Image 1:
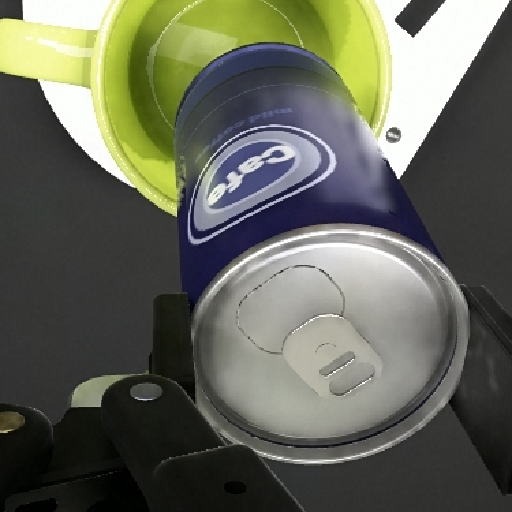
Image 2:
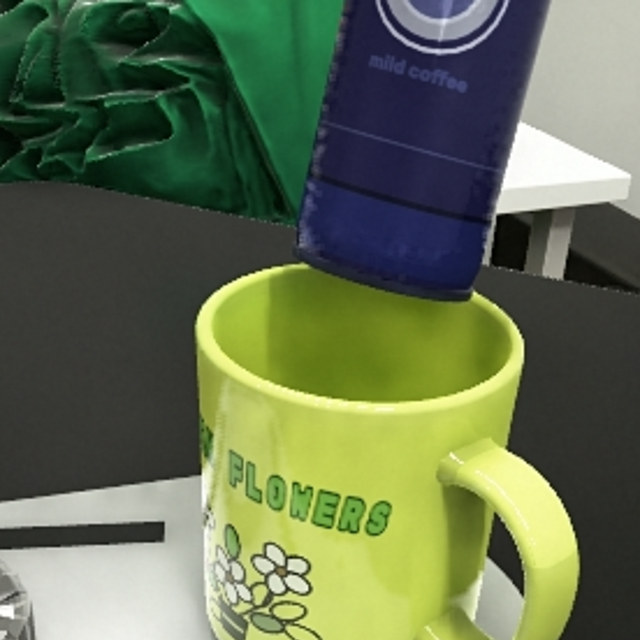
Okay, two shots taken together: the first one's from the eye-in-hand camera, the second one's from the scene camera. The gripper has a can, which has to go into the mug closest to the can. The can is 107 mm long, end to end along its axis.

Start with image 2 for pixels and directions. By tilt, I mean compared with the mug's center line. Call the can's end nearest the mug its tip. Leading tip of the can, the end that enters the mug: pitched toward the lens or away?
Toward the lens
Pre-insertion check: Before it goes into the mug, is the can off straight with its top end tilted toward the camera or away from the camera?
Its top end is tilted 15° away from the camera.
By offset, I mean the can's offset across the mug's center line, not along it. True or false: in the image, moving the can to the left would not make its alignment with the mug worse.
True
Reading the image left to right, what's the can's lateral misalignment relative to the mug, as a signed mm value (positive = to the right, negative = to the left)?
+4 mm
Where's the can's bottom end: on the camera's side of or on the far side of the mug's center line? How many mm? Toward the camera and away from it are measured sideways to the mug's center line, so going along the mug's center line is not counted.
14 mm to the far side
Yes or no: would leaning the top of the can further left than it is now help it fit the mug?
yes
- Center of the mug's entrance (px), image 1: [241, 82]
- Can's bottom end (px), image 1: [264, 131]
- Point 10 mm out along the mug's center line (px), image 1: [243, 83]
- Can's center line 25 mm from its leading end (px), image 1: [274, 168]
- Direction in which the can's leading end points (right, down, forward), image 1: [-0.03, -0.53, 0.85]
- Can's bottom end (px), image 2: [382, 274]
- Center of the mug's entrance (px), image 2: [365, 324]
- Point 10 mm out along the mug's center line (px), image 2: [367, 289]
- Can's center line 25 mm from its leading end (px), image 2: [404, 183]
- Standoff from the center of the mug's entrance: 9 mm
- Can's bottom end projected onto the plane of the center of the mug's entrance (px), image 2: [380, 303]
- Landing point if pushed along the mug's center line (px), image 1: [262, 128]
